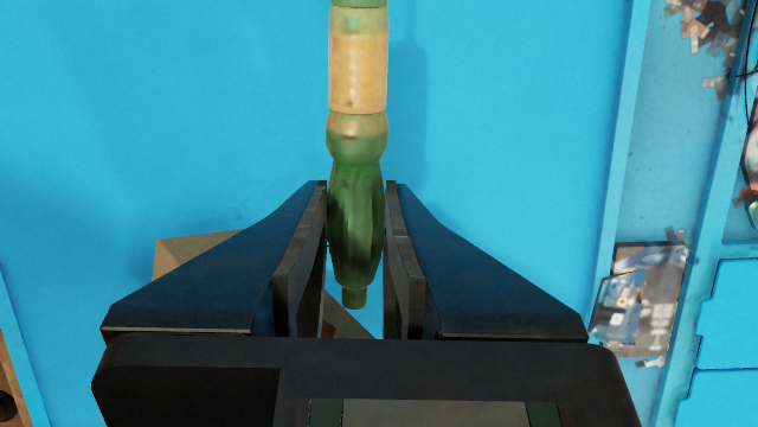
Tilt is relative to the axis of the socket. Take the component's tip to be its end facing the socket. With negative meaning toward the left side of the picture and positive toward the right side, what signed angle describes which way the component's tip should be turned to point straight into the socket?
-13°
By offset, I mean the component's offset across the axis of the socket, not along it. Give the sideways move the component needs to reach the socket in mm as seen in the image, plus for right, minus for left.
-10 mm
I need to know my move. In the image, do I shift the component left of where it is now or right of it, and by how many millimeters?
Left of it, 10 mm
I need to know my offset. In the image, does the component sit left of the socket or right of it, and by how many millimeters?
Right of it, 10 mm
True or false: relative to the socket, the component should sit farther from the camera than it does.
False
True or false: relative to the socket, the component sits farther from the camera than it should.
True
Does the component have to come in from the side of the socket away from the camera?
Yes
